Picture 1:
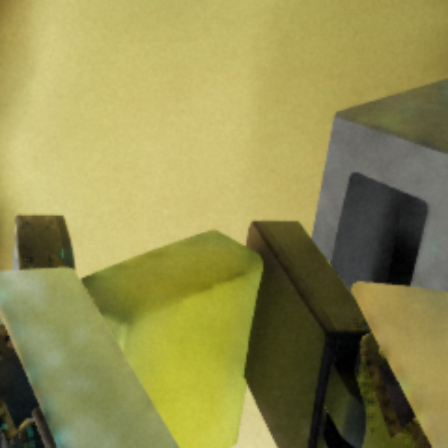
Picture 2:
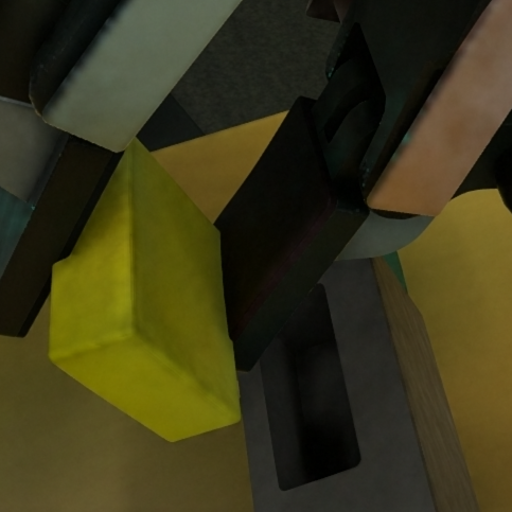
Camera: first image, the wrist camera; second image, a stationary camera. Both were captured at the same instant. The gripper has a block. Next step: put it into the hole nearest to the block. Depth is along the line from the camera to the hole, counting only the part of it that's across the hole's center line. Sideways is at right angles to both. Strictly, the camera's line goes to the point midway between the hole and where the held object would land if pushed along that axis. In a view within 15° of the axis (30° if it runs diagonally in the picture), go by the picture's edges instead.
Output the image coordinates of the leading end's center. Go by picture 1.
(227, 337)
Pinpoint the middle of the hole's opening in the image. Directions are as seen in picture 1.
(365, 291)
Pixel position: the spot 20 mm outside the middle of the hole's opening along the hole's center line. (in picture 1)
(282, 328)
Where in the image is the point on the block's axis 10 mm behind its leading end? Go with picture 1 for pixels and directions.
(180, 359)
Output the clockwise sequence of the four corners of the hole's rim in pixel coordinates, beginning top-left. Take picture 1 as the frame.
(349, 169), (430, 200), (381, 406), (309, 369)
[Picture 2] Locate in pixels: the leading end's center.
(200, 335)
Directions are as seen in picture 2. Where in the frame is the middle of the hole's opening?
(302, 379)
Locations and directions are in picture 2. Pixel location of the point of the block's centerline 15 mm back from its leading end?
(147, 286)
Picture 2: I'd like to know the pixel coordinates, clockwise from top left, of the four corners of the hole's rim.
(251, 308), (323, 279), (362, 464), (278, 495)
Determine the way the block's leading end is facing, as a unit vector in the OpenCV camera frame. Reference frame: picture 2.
[0.40, 0.60, 0.69]
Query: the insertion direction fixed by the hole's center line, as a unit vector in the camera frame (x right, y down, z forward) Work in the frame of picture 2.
[0.41, 0.63, 0.66]
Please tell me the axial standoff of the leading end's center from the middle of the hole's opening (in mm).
24.5
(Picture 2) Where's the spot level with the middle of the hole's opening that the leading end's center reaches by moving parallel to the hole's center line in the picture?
(272, 407)
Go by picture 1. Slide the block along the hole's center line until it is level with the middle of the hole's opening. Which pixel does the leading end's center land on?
(330, 292)
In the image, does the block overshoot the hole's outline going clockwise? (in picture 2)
Yes.
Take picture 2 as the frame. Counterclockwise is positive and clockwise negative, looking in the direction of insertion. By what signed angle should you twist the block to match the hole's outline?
+2°
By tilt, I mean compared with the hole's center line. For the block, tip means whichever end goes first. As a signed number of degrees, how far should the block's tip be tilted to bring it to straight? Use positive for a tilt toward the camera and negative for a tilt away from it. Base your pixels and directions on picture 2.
+2°
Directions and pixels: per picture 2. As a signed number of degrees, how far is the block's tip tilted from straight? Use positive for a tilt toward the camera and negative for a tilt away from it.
-2°
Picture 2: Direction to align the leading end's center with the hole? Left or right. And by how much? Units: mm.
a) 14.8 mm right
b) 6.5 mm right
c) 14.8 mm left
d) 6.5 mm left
b
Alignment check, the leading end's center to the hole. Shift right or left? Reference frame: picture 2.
Right
